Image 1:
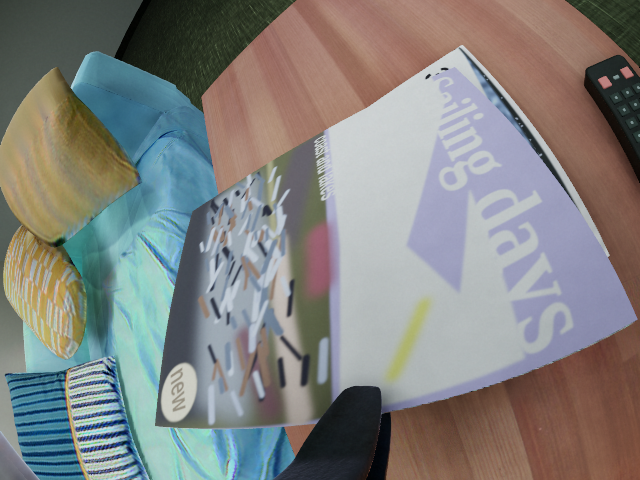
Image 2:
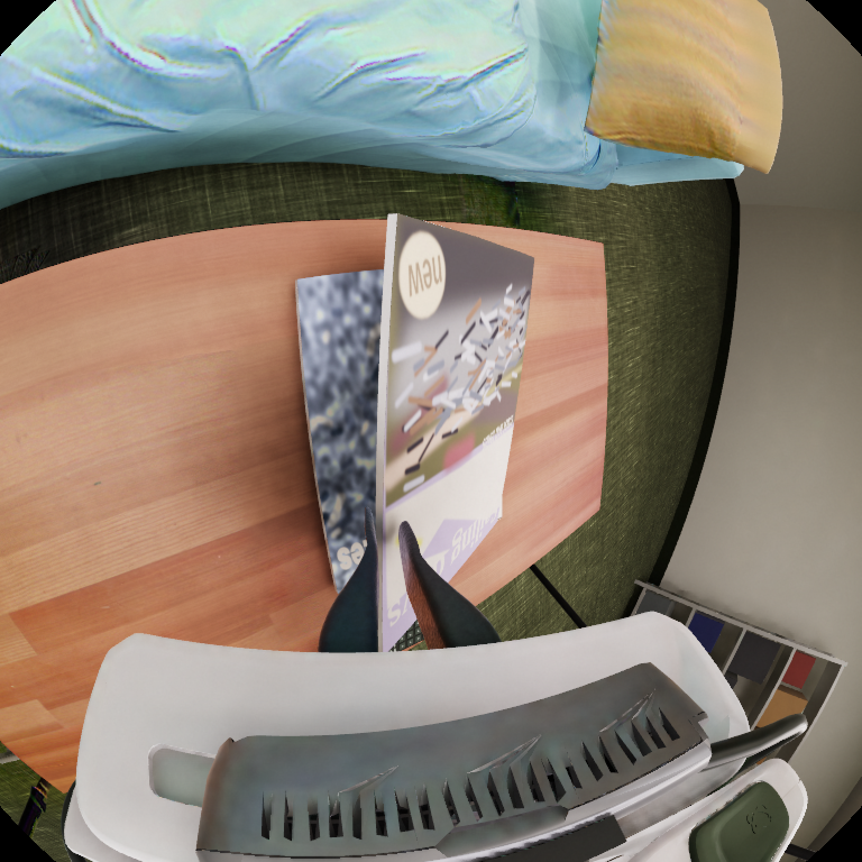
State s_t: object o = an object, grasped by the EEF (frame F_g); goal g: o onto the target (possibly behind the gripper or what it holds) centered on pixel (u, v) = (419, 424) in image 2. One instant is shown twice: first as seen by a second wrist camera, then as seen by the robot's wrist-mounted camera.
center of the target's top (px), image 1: (377, 228)
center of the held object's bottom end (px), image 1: (315, 242)
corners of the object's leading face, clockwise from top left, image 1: (196, 211), (456, 72), (633, 322), (160, 429)
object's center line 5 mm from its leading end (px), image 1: (310, 238)
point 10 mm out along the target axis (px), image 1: (371, 226)
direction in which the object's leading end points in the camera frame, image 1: [0.52, 0.51, 0.69]
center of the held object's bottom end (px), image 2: (464, 436)
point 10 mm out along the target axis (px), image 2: (426, 426)
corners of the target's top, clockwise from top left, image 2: (281, 266), (494, 263), (502, 516), (340, 599)
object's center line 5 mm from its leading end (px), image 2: (471, 438)
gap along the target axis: 76.3 mm
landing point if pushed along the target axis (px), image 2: (402, 416)
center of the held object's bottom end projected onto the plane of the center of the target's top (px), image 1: (373, 254)
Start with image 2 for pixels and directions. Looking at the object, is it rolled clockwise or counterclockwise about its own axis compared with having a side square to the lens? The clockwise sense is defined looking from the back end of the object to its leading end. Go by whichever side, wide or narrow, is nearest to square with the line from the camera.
counterclockwise
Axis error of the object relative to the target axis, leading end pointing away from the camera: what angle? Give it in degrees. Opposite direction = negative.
-23
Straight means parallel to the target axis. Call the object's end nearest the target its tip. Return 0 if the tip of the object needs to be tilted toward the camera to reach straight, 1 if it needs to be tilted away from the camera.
1
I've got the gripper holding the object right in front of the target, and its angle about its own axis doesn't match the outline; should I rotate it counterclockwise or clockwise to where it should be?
Rotate it 2° counterclockwise.
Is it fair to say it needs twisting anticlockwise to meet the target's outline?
Yes
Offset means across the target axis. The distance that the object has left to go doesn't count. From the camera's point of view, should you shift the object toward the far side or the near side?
The far side
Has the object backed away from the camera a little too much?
No
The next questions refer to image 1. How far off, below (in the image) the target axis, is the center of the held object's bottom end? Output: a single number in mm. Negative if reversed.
20.4
